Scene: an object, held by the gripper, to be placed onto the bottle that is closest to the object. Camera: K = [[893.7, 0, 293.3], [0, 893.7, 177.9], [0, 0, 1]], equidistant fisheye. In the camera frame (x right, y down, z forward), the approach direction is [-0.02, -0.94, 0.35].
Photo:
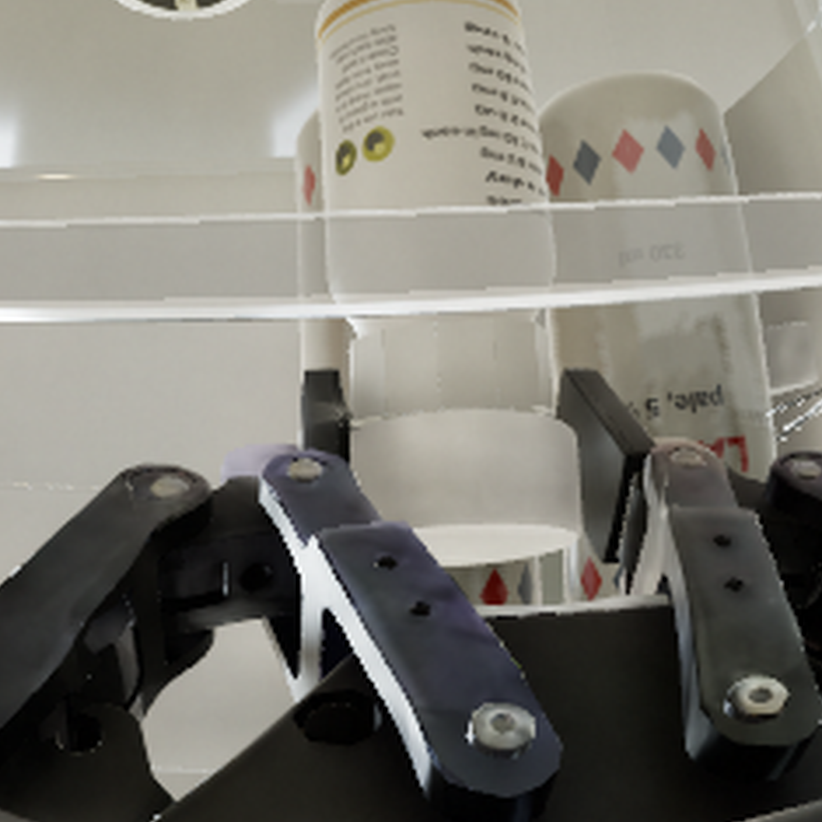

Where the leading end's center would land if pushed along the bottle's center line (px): (452, 417)
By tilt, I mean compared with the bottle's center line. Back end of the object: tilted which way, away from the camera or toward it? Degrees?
Toward the camera, 13°
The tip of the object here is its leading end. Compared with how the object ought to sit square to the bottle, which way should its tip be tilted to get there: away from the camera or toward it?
Toward it
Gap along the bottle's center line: 6 mm
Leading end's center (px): (454, 447)
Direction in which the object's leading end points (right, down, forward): [0.03, -0.83, 0.55]
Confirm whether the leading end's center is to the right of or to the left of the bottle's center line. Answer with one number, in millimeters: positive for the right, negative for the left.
0
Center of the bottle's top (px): (452, 419)
